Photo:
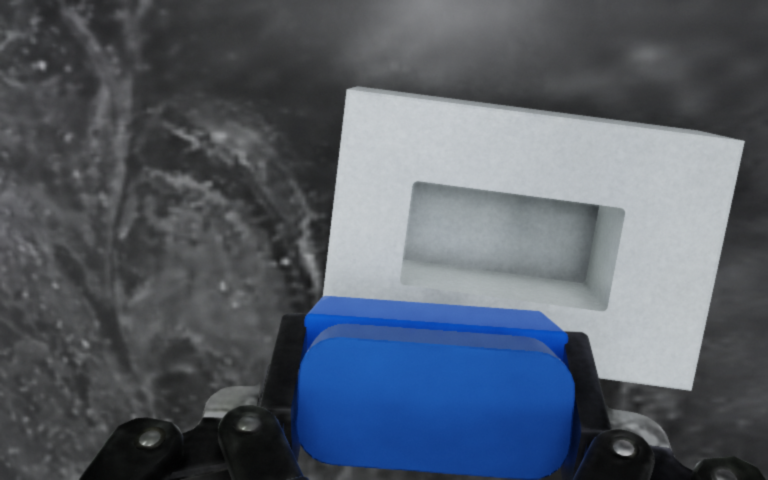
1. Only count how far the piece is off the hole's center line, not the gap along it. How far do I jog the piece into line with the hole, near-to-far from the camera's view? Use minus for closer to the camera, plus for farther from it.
-21 mm

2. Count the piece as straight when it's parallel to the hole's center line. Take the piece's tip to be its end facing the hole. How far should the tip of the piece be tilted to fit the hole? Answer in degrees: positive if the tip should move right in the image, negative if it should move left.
+3°

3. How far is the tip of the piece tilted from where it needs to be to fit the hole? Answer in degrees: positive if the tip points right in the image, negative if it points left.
-3°

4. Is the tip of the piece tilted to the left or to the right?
The tip is tilted to the left.

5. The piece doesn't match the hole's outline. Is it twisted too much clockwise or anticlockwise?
anticlockwise

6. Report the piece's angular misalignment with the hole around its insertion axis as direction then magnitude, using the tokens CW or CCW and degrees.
CCW 4

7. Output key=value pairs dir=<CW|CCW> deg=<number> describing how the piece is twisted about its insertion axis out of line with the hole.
dir=CCW deg=4

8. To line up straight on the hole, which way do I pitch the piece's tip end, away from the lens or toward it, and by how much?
Toward the lens, 8°

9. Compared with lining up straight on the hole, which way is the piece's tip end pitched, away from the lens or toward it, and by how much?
Away from the lens, 8°

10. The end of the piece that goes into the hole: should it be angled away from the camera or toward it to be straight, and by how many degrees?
Toward the camera, 8°

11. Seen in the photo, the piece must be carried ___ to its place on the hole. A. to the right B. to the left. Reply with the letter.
A

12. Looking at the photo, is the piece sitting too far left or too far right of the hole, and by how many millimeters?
Too far left, 30 mm

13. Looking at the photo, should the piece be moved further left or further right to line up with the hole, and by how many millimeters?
Further right, 30 mm
